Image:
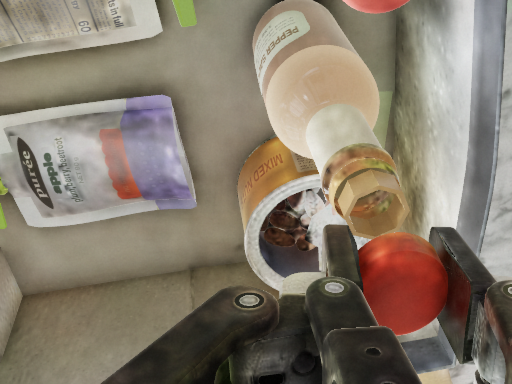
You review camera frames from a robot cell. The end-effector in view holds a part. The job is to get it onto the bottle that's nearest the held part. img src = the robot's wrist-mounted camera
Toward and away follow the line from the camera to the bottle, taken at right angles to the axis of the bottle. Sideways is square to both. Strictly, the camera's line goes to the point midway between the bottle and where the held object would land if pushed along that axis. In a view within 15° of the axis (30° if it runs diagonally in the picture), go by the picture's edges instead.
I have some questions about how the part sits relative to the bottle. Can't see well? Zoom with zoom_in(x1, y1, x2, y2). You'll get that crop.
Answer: zoom_in(230, 120, 470, 360)
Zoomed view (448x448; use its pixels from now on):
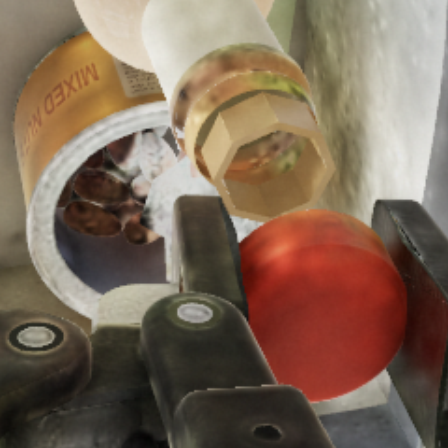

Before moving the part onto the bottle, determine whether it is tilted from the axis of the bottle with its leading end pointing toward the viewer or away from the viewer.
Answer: away

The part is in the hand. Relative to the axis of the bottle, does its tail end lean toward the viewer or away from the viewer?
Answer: toward
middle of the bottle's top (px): (275, 174)
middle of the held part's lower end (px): (303, 285)
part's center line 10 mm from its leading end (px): (318, 316)
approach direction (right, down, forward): [-0.10, -0.53, 0.84]
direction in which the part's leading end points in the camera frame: [0.01, -0.31, 0.95]
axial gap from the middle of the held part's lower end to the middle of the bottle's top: 28.1 mm
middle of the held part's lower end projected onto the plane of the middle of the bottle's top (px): (254, 177)
